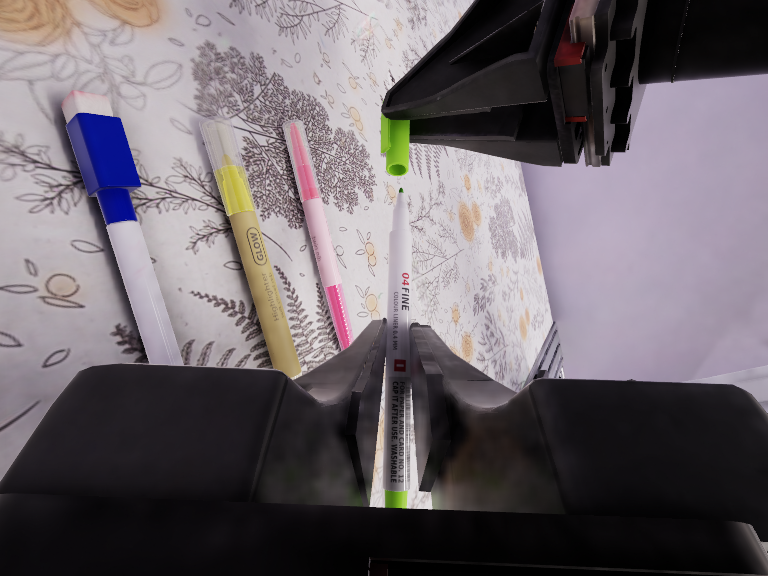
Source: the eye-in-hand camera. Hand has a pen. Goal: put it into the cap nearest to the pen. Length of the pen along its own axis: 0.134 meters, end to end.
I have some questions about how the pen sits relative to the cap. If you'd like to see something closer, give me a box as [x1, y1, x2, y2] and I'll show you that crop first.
[310, 130, 440, 260]
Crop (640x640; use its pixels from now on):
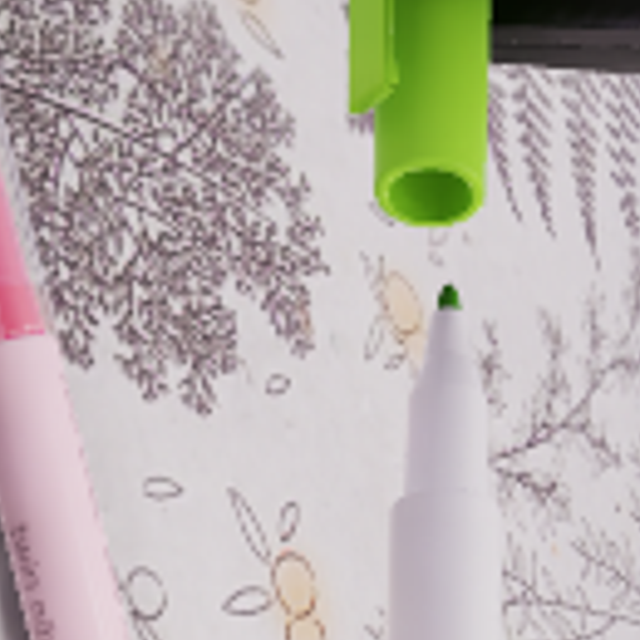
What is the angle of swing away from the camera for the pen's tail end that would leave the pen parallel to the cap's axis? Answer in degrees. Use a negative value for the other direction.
0
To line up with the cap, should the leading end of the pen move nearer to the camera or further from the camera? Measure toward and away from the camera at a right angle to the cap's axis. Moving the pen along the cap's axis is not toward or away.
Further
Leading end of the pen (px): [449, 283]
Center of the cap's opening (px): [429, 195]
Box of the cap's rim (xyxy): [387, 169, 471, 220]
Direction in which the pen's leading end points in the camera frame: [0.03, -0.96, 0.28]
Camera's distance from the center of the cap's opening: 18.6 cm
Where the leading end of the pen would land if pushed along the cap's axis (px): [451, 172]
